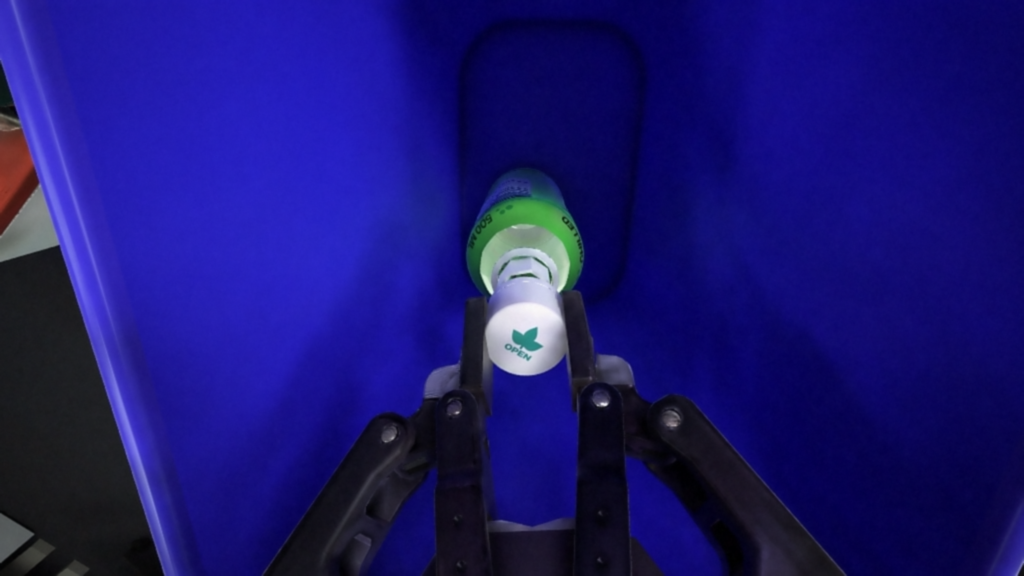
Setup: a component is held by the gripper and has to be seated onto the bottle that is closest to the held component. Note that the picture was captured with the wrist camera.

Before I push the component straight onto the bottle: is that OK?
Not yet. Tilt the component's rear end 4 deg toward the viewer, pivoting on its leading end. Move the component 1.9 mm away from the viewer. Then slide it straight on.
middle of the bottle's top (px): (524,295)
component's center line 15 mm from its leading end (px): (525,332)
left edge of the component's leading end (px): (487,311)
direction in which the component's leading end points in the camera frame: [0.03, -0.43, 0.90]
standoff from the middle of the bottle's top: 20.2 mm
